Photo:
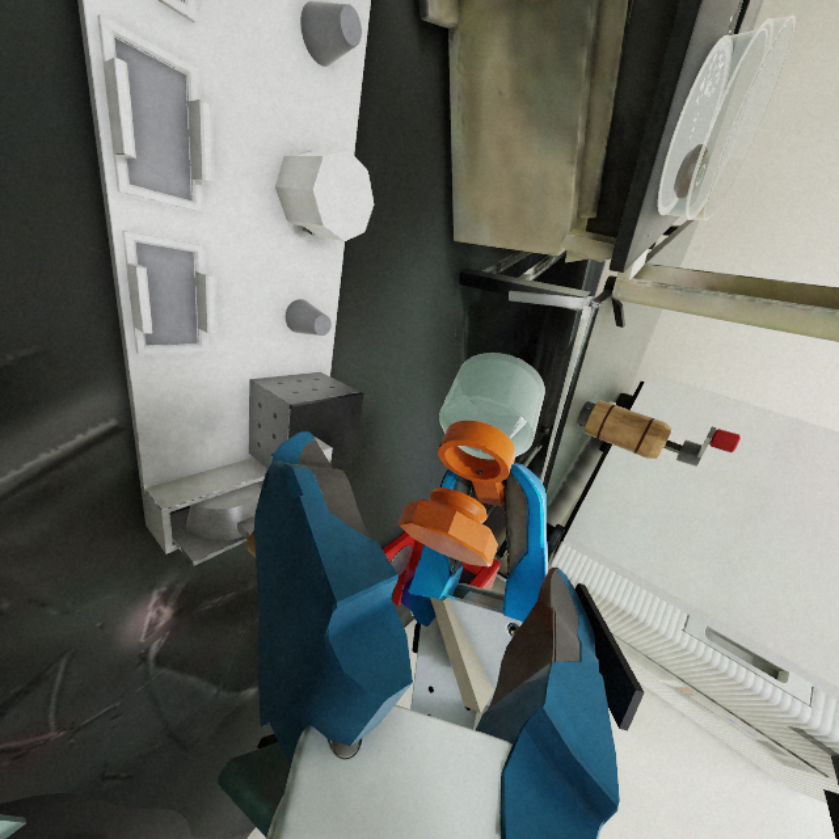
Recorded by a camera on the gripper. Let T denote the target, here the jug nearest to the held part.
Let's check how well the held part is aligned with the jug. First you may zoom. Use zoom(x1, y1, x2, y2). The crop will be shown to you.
zoom(410, 420, 560, 570)
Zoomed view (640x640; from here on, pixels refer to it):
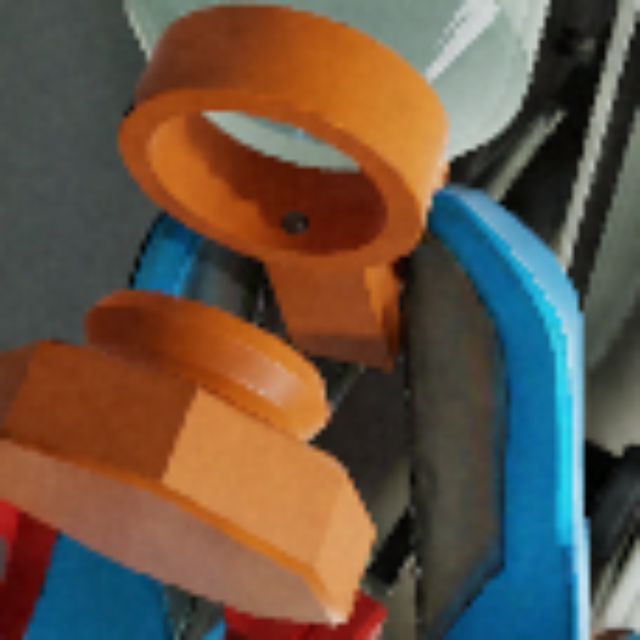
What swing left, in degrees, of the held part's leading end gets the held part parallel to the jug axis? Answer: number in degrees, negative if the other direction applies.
2
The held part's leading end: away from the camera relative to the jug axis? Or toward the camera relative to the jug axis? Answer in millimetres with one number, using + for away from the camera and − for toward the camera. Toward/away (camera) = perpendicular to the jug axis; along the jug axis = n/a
-2.0
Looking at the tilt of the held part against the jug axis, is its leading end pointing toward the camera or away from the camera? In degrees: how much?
toward, 6°
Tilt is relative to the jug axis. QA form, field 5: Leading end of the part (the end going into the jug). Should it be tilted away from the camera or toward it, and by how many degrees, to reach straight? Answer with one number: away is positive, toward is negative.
6°
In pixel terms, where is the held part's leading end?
(211, 347)
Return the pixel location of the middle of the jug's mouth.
(264, 185)
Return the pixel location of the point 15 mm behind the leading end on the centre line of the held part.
(164, 466)
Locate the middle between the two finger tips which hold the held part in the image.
(148, 485)
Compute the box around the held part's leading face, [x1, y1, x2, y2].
[98, 285, 329, 406]
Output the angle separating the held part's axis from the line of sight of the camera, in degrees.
72°
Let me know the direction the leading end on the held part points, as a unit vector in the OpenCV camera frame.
[0.40, -0.79, 0.46]
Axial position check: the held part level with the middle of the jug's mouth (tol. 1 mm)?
no
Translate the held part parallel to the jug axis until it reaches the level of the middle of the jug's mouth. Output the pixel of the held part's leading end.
(271, 180)
